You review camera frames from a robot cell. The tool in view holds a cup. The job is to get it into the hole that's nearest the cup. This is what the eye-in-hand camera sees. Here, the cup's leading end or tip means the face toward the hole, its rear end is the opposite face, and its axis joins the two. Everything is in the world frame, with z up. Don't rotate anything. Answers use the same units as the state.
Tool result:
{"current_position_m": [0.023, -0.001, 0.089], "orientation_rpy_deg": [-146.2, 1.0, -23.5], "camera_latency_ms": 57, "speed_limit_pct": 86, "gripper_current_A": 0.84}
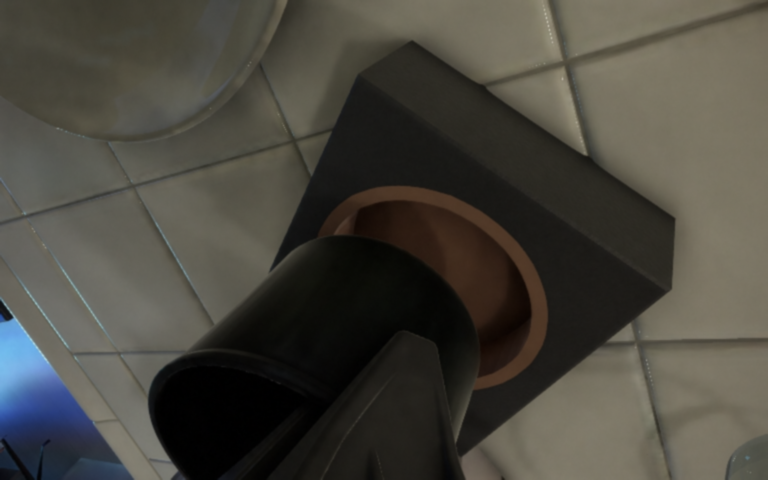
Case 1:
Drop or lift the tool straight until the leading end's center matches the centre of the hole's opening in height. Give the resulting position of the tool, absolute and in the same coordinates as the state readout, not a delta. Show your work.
Now at [0.023, -0.001, 0.089]
Move by [0.000, 0.000, -0.016]
x: 0.023 + 0.000 = 0.023
y: -0.001 + 0.000 = -0.001
z: 0.089 - 0.016 = 0.073
Final answer: [0.023, -0.001, 0.073]
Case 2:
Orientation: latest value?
[-146.2, 1.0, -23.5]
